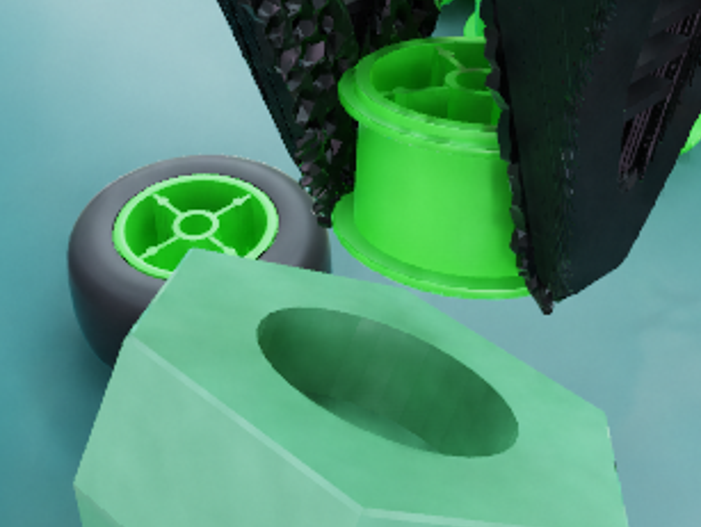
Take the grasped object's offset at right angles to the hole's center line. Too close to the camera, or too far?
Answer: Too far.
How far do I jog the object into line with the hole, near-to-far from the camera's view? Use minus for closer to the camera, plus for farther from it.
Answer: -4.4 mm
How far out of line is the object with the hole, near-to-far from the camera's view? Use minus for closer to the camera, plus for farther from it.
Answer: +4.4 mm
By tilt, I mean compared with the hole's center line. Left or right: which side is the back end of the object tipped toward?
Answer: Left
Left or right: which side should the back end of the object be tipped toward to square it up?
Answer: Right
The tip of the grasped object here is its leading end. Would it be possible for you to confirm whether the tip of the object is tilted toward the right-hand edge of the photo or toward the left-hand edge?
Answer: It is tilted toward the right-hand edge.
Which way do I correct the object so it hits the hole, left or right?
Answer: left
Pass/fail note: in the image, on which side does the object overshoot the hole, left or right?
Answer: Right
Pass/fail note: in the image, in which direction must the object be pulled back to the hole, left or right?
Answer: Left
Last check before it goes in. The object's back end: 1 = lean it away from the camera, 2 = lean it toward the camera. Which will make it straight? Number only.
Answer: 1
